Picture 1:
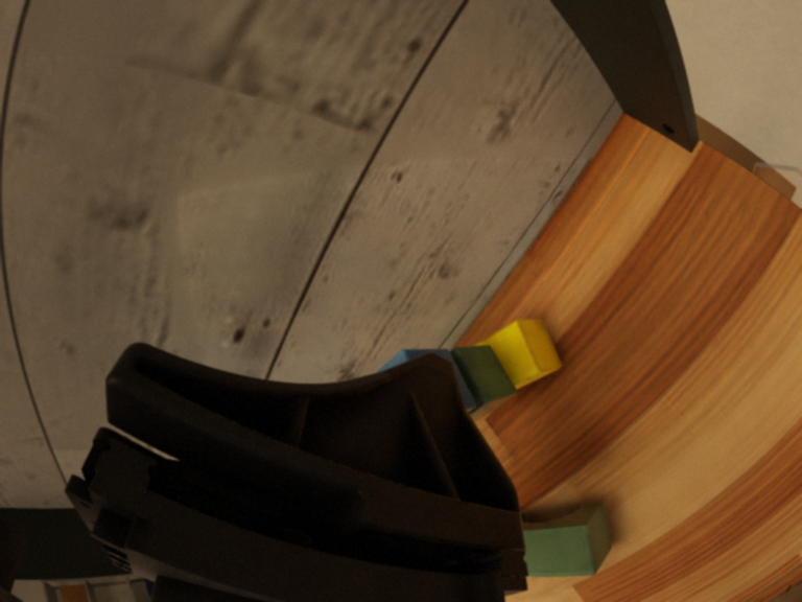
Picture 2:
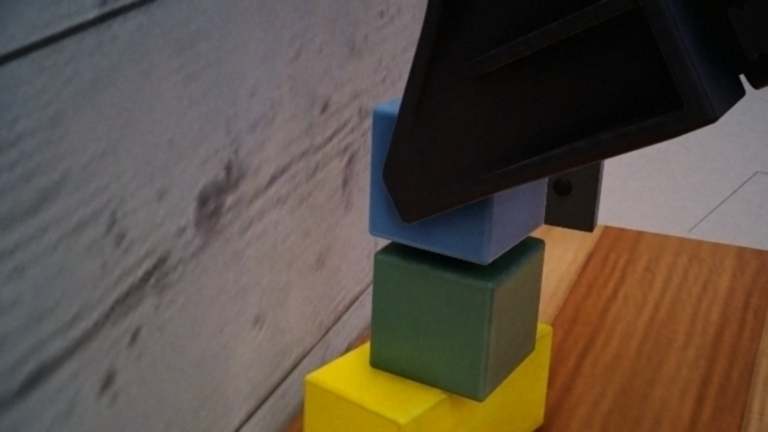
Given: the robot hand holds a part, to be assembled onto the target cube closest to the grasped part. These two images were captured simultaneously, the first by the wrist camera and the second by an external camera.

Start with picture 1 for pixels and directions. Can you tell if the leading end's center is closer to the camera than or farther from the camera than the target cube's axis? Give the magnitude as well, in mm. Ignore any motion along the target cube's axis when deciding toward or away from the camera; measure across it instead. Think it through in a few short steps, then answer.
Picture 1: leading end at [441, 392], target cube at [449, 390]
Picture 2: leading end at [457, 231], target cube at [461, 244]
Let g be the gap along the axis, d the offset away from picture 1's camera, and s the offset downward in picture 1
s ≈ 0.0 mm
In picture 1 it looks 3.6 mm out along the axis: 0.64 g + 0.77 d = 3.6
In picture 2 it looks 2.9 mm out along the axis: 0.91 g - 0.28 d - 0.29 s = 2.9
Solving: g = 3.7 mm, d = 1.6 mm
=> farther, 1.6 mm
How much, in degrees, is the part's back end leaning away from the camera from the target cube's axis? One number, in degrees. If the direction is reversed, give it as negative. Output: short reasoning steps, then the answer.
If it were straight, the part would be seen about 41° from end-on
It's seen about 40° from end-on
Its back end leans 41 - 40 = 1° closer to the camera, so its leading end points farther from the camera
=> -1
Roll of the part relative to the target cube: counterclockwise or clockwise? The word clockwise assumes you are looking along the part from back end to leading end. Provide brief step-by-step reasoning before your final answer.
Across its leading end, its midline runs from [427, 364] to [454, 421]
Matched to the target cube, that would run from [427, 365] to [455, 420]
So it's rolled about 2° clockwise
=> clockwise
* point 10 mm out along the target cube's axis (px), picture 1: [434, 393]
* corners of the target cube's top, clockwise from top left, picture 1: [416, 379], [454, 345], [487, 402], [443, 432]
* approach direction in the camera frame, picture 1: [0.72, 0.05, 0.69]
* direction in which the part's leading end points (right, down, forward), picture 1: [0.71, 0.09, 0.70]
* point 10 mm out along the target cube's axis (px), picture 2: [464, 203]
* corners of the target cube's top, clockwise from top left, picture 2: [371, 251], [433, 209], [548, 238], [493, 285]
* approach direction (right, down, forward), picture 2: [-0.04, 0.92, 0.39]
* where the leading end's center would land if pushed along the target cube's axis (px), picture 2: [456, 246]
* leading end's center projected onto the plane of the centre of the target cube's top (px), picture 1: [446, 391]
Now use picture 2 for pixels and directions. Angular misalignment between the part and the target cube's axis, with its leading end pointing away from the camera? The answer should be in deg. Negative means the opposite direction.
-2
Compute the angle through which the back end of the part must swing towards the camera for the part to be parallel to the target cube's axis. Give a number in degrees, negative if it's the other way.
2
